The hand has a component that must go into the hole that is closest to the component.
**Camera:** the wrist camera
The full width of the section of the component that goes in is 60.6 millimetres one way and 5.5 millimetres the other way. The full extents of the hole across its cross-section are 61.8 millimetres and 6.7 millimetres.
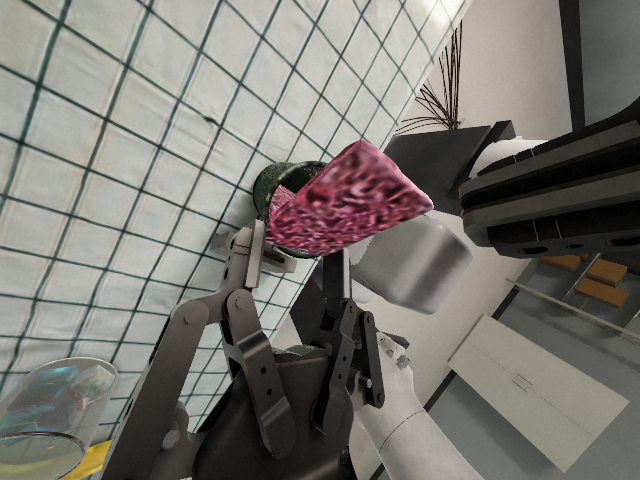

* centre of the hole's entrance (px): (263, 252)
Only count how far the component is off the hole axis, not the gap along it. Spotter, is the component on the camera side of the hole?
Yes
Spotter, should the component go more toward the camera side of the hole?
No
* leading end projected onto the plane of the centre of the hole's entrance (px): (241, 255)
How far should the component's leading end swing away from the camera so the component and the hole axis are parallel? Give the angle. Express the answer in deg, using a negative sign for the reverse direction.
-2
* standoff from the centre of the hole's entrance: 86 mm
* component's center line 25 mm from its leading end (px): (311, 234)
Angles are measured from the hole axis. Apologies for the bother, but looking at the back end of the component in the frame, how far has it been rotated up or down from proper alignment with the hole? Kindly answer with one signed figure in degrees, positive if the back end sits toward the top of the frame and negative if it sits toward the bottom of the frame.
+13°
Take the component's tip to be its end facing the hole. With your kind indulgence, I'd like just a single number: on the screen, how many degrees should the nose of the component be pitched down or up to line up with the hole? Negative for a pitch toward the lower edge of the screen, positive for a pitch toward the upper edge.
+13°
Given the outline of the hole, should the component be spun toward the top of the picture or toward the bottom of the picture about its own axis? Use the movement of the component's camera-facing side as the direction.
up
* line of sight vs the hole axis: 29°
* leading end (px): (291, 247)
